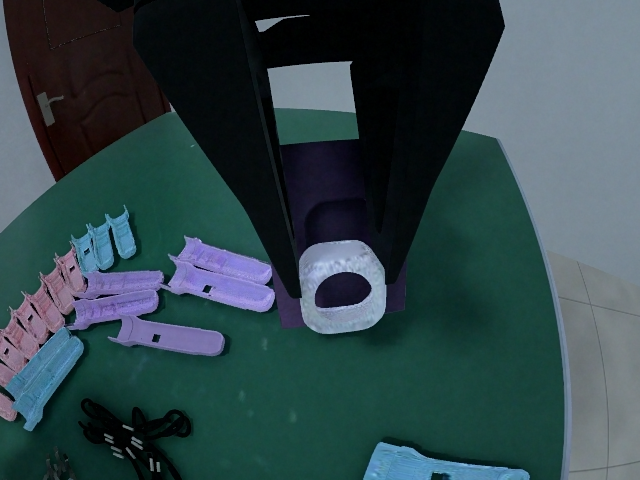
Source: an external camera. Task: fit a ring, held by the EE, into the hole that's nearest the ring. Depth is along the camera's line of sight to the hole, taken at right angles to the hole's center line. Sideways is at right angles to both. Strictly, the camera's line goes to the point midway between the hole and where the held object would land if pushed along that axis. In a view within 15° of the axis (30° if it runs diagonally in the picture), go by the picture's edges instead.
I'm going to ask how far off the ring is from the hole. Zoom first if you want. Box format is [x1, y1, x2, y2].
[220, 150, 400, 330]
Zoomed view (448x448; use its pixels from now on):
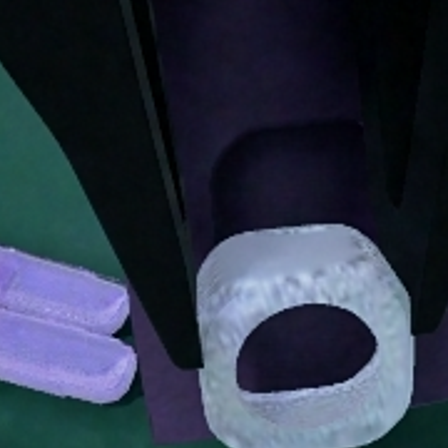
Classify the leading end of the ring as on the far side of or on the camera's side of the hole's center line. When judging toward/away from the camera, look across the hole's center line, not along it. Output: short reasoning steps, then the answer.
Leading end at (294, 316), hole at (306, 213)
Gap along the axis ≈ 15.3 mm
Pushed straight in, it lands at (276, 276)
Its miss has a component of 39.8 px away from the camera
Scale that way ≈ 5.92 px/mm
Offset = 39.8 / 5.92 = 6.7 mm
=> Far side
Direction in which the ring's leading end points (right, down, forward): [-0.06, -0.31, 0.95]
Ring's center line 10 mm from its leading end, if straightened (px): (308, 349)
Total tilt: 4°
